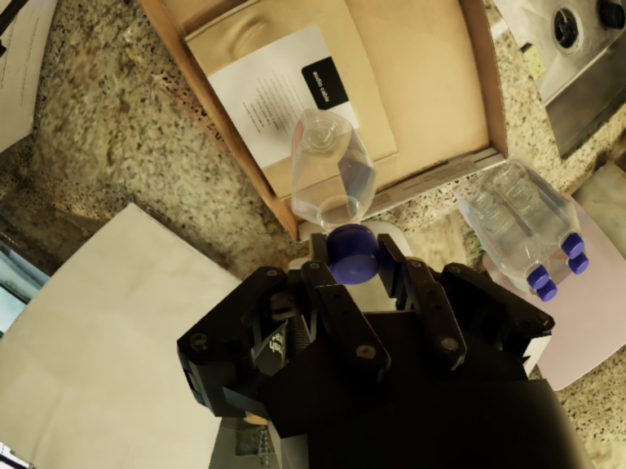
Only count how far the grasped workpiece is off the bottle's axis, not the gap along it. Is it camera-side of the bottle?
Yes.
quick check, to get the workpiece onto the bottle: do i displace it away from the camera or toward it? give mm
away from the camera, 4.9 mm
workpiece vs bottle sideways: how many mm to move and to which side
2.3 mm, left
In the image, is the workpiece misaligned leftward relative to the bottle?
No
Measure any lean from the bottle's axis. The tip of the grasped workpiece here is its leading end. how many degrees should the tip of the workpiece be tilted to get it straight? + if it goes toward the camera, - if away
-4°
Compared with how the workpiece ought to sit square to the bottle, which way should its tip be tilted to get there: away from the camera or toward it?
Away from the camera
